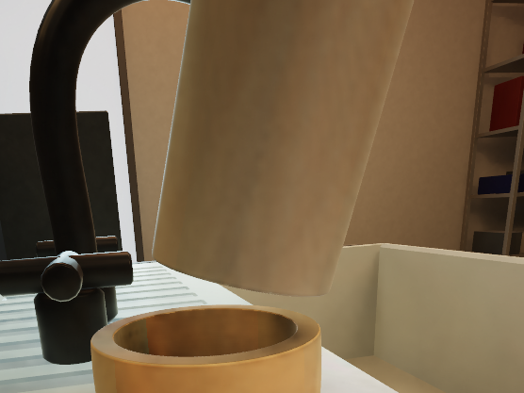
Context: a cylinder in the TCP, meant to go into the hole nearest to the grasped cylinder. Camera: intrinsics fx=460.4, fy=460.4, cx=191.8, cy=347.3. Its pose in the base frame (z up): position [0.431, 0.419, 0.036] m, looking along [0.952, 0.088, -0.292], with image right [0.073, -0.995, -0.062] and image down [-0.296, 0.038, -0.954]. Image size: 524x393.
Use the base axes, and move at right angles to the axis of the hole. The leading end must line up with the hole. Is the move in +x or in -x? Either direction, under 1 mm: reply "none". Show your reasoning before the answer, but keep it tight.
Move right ≈ -6.4 mm, along [0.02, -1.00, 0.00]
Move away from the camera ≈ 4.2 mm, along [1.00, 0.02, 0.00]
x: -6.4 × 0.02 + 4.2 × 1.0 = 4.1 mm
So: +x

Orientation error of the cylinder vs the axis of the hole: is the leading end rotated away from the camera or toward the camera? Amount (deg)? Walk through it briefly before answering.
If it were straight, the cylinder would be seen about 82° from end-on
It's seen about 81° from end-on
Its top leans 82 - 81 = 1° toward the camera, so its leading end points away from the camera
So: away, 1°

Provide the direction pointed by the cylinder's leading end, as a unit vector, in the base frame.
[0.02, 0.25, -0.97]

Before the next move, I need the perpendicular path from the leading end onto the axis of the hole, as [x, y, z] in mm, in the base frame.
[4.1, 6.5, 0.0]

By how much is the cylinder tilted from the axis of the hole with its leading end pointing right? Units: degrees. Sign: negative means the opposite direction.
-14

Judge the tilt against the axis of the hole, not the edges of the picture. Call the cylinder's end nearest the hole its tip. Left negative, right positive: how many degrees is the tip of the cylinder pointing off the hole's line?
-14°

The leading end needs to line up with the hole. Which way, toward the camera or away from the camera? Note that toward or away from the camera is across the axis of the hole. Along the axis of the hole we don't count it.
away

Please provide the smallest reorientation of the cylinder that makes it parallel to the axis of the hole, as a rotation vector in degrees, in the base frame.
[-14, 1, 0]
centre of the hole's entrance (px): x=204, y=327
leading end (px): x=239, y=272
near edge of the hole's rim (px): x=201, y=356
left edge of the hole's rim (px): x=115, y=332
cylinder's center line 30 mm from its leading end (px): x=284, y=67
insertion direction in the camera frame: [0.06, 0.95, 0.29]
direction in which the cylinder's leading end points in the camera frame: [-0.18, 0.93, 0.32]
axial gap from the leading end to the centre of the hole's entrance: 10.2 mm
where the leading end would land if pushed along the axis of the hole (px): x=241, y=332
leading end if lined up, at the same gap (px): x=201, y=271
